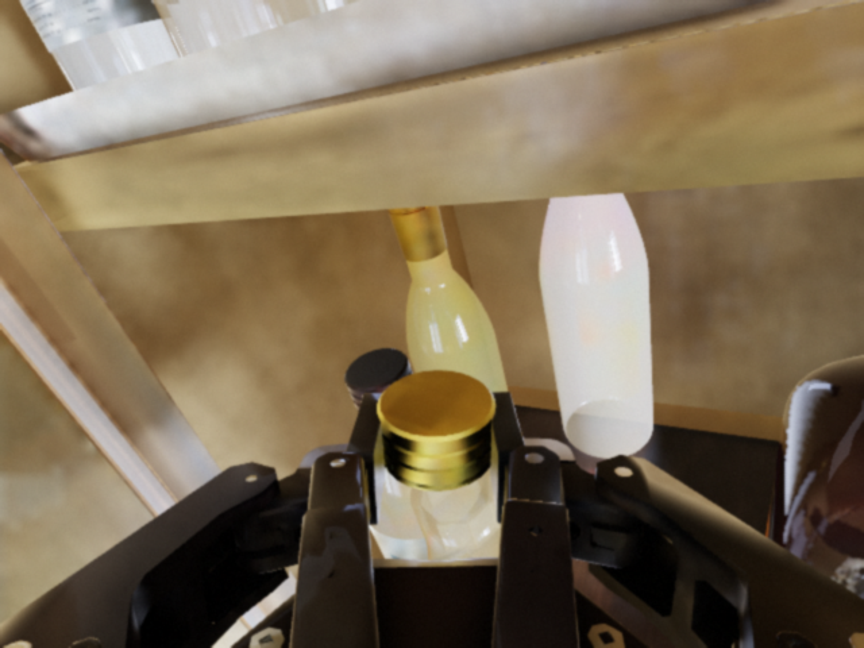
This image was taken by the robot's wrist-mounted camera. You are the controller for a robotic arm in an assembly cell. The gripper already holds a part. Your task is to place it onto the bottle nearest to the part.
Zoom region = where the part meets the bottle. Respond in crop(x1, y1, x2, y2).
crop(300, 270, 630, 600)
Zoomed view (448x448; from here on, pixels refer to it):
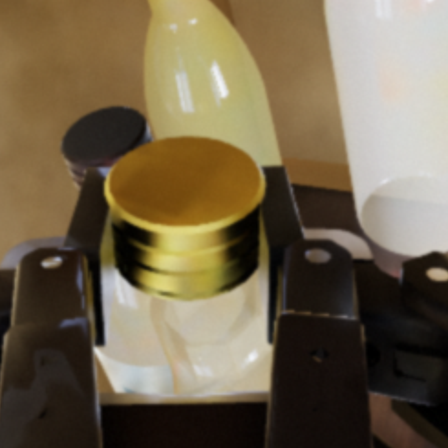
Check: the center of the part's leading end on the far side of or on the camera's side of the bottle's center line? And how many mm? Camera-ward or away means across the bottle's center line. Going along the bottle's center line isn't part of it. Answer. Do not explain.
9.6 mm to the camera's side
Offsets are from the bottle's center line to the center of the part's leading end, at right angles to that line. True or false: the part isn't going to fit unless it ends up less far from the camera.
False
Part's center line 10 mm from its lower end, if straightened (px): (176, 213)
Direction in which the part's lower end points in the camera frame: [0.04, 0.89, 0.46]
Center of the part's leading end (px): (187, 244)
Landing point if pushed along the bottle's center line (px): (216, 327)
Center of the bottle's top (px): (209, 297)
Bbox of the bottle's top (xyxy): [149, 249, 271, 352]
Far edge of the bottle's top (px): (194, 253)
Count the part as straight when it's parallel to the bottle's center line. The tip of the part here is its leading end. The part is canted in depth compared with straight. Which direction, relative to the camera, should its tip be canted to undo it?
Away from the camera
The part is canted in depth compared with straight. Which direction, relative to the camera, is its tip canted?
Toward the camera
